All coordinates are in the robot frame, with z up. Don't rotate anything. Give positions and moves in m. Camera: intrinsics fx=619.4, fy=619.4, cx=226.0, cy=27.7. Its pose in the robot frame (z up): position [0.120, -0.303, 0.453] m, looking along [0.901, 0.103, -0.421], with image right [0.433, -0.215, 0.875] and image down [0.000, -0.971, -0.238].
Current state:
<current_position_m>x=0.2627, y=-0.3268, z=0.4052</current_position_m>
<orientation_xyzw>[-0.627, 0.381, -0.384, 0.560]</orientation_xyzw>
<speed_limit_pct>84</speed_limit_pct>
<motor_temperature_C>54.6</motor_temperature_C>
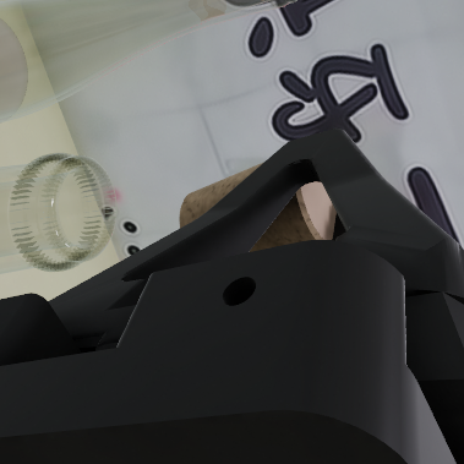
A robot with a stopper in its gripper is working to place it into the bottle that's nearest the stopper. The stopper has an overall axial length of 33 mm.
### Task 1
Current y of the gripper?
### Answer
-0.3268
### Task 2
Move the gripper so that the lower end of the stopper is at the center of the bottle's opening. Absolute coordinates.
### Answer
x=0.2645, y=-0.3181, z=0.3713
